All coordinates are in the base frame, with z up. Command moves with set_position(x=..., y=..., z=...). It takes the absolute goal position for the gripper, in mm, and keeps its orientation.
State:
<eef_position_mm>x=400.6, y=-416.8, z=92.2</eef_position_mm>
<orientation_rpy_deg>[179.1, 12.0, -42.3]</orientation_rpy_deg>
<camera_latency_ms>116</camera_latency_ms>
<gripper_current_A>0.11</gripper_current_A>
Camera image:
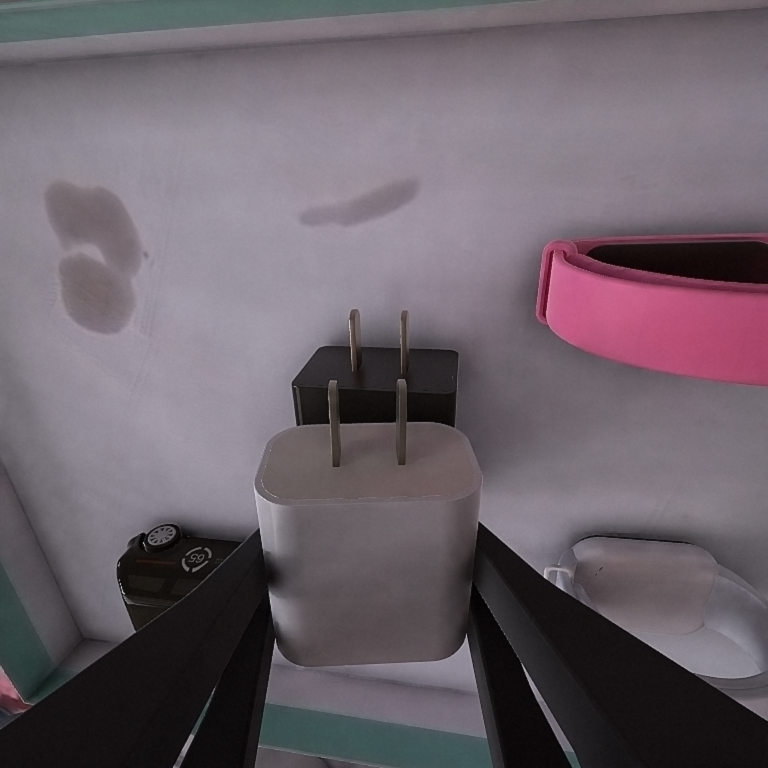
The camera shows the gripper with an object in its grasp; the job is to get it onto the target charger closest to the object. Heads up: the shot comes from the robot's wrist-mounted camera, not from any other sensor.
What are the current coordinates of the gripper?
x=400.6, y=-416.8, z=92.2
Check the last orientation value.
[179.1, 12.0, -42.3]
